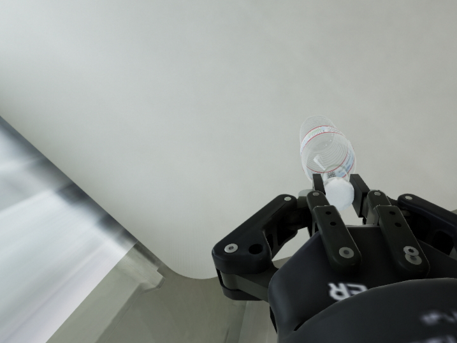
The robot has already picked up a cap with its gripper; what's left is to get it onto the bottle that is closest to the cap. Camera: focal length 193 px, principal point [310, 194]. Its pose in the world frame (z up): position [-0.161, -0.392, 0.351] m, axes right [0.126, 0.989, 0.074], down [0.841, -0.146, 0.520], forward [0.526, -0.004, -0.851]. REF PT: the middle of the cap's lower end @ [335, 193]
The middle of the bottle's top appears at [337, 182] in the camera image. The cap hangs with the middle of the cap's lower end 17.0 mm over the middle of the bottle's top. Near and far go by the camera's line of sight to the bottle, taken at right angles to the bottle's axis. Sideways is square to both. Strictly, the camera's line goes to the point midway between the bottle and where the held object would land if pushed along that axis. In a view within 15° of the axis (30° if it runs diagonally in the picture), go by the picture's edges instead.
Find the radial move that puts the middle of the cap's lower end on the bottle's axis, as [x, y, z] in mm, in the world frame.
[-0.9, 4.9, 0.0]

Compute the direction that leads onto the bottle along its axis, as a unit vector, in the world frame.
[0.00, 0.00, -1.00]

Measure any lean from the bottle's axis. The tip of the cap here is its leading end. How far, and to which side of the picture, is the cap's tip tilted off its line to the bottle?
9° to the left

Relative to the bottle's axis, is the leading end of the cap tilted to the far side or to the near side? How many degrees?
25° to the far side

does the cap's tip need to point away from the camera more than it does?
no

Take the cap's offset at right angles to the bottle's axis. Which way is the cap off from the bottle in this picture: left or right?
left

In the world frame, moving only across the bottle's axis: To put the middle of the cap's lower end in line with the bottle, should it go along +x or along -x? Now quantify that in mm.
0.9 mm -x

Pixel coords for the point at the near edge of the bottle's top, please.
[333, 172]

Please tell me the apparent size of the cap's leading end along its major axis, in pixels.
33

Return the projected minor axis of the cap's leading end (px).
32

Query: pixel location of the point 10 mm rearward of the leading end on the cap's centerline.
[337, 194]

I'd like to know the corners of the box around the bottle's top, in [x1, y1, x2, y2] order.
[325, 171, 349, 192]

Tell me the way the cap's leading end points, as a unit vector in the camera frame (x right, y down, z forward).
[-0.06, -0.08, 0.99]

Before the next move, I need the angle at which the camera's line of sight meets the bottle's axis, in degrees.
30

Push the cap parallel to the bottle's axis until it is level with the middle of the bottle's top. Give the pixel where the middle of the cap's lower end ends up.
[332, 184]
